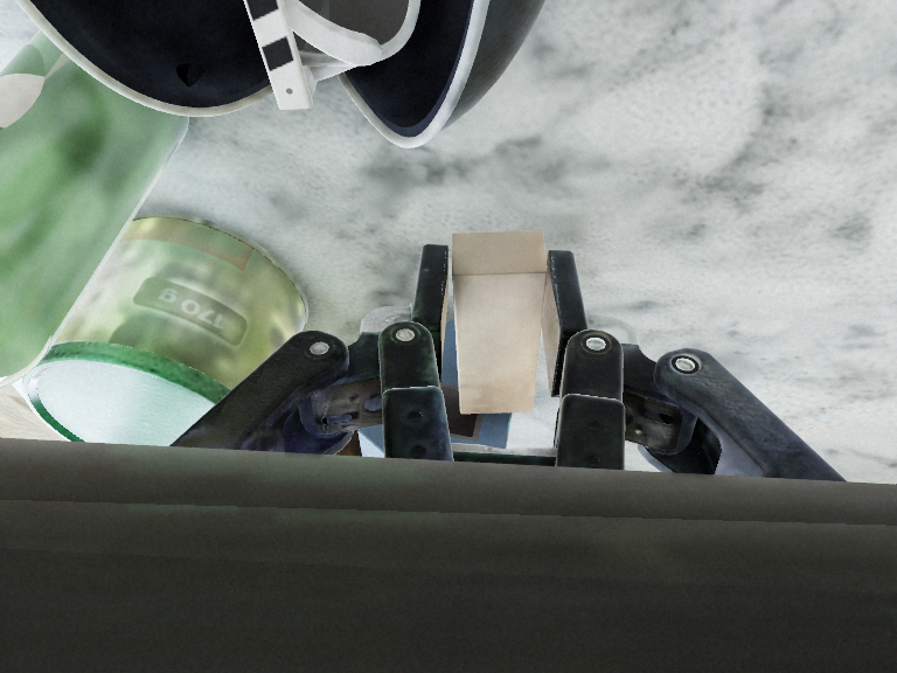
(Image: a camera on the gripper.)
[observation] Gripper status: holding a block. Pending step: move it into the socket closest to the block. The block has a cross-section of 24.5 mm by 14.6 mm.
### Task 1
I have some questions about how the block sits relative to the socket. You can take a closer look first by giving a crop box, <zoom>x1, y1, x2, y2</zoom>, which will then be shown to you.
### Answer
<zoom>390, 200, 700, 510</zoom>
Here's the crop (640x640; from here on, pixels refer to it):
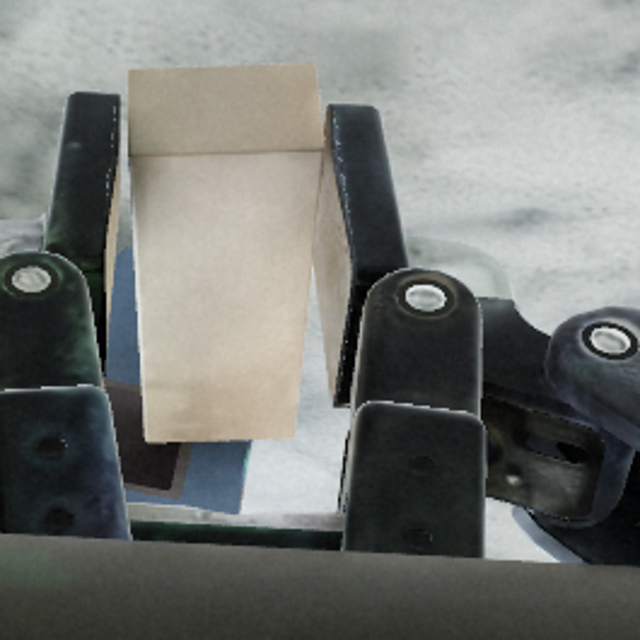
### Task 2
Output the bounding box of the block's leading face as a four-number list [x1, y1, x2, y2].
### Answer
[143, 363, 294, 444]
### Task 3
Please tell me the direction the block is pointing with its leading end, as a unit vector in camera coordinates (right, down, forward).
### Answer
[0.04, 0.56, 0.83]
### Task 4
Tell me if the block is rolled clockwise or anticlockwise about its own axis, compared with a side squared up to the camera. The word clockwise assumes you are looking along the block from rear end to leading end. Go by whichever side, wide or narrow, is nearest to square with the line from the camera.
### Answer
Anticlockwise
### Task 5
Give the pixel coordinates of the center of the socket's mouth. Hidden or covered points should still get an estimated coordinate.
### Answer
[100, 430]
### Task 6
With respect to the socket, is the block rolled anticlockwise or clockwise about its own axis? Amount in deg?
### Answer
Anticlockwise, 13°
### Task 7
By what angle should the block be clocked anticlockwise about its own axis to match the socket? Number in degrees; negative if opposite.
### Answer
-13
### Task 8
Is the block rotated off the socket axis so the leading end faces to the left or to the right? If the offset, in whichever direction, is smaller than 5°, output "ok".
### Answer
ok
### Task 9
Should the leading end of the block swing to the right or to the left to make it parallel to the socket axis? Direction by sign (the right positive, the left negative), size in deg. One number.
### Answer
-3
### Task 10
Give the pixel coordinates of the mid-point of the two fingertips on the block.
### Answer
[218, 156]
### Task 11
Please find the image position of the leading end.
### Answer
[217, 403]
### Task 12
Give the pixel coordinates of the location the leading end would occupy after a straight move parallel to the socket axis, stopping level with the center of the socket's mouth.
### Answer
[213, 434]
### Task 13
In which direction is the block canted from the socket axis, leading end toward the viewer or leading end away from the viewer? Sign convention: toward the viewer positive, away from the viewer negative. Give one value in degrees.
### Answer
-1
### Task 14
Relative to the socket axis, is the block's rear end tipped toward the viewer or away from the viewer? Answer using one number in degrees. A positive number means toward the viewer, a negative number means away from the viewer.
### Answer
1
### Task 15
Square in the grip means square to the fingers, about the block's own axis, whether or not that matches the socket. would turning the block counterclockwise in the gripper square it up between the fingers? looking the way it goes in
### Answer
no
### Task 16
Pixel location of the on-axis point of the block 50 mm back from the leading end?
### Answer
[221, 225]
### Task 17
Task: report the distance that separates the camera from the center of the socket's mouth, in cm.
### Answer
27.2 cm
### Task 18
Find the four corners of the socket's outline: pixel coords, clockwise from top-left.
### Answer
[34, 372], [189, 401], [170, 491], [9, 459]
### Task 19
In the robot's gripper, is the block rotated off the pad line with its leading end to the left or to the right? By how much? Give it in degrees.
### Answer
Right, 3°
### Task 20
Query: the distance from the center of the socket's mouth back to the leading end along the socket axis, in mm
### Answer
10.6 mm
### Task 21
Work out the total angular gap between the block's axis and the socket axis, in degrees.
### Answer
3°
